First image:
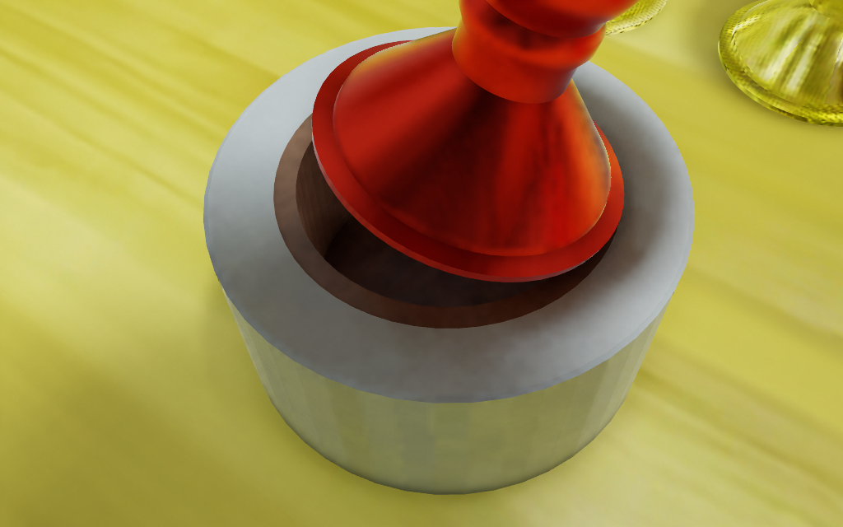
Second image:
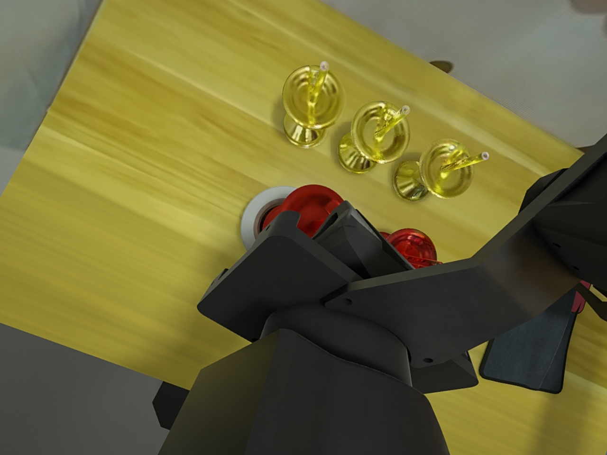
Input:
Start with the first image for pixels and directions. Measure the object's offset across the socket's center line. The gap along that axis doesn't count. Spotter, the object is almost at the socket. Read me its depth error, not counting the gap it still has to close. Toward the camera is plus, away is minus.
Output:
+4 mm
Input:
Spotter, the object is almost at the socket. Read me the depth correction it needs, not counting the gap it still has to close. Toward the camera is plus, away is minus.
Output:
-4 mm
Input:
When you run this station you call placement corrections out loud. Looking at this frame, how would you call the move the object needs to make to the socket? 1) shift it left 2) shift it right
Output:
1
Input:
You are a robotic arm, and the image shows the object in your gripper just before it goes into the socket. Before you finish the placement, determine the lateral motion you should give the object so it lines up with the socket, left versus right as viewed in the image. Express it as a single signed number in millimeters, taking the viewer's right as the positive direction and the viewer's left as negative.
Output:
-5 mm
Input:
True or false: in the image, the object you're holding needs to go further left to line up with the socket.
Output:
True
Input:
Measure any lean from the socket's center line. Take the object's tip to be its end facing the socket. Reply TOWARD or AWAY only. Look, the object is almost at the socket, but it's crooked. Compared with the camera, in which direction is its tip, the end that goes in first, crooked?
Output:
TOWARD
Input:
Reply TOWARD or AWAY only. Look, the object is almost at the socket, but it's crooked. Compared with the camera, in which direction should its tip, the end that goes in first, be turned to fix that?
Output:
AWAY
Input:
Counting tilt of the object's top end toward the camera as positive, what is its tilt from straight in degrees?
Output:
-3°
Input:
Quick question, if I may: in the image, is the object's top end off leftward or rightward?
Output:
It is off 16° rightward.
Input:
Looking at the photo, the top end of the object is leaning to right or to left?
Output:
right
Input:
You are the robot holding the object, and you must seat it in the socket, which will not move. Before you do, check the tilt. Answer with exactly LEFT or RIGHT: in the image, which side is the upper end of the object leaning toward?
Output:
RIGHT
